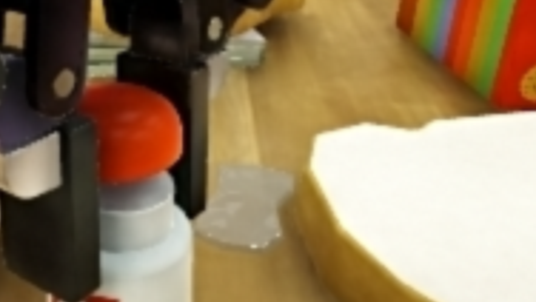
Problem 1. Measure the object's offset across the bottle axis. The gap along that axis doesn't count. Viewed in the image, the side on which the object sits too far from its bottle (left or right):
Left
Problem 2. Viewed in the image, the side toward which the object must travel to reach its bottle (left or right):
Right
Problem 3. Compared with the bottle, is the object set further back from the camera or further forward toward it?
Further back
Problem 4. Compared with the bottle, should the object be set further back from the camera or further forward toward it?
Further forward
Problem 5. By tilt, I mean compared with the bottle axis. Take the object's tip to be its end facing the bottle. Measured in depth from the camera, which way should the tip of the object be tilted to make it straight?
Away from the camera
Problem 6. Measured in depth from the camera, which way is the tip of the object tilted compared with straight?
Toward the camera
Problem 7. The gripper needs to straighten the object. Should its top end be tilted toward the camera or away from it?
toward
